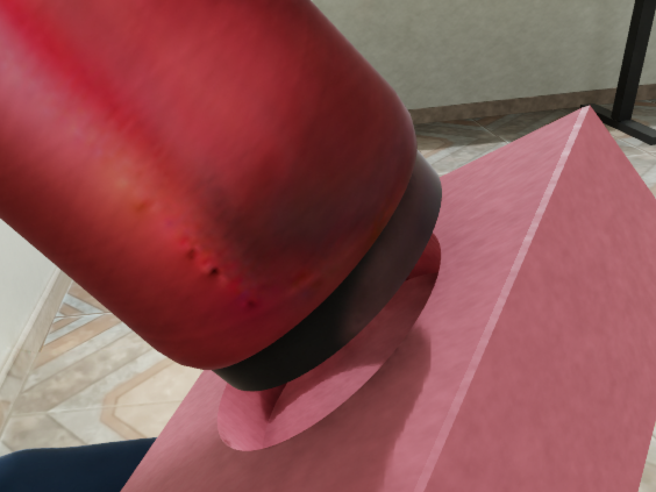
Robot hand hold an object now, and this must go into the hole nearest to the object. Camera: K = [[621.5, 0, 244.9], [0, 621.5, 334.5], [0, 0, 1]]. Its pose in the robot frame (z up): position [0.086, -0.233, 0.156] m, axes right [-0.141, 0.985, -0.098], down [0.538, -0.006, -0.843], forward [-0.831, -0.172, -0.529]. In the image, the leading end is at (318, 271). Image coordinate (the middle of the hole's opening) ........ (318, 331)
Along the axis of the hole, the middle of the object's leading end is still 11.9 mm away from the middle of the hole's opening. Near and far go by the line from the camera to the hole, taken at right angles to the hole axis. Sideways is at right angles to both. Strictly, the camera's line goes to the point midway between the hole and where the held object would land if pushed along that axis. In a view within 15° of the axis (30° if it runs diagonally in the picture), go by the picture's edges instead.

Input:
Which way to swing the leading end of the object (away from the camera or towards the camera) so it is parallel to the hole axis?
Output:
towards
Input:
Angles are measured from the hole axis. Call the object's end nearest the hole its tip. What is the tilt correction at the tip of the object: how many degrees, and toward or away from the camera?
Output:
5° toward the camera
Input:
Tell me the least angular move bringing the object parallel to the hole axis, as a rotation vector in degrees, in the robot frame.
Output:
[0, -4, -4]
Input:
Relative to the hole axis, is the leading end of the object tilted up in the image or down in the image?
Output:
up
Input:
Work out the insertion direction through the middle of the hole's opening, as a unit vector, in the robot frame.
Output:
[0.00, 0.64, -0.77]
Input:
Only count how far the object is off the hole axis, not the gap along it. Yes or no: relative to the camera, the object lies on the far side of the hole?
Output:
No
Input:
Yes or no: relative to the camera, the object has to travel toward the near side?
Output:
No
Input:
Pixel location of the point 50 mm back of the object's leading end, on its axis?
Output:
(93, 59)
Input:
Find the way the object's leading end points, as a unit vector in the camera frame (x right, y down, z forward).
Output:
[0.71, 0.59, 0.38]
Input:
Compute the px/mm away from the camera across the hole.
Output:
1.9
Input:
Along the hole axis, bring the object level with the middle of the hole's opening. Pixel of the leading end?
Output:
(361, 315)
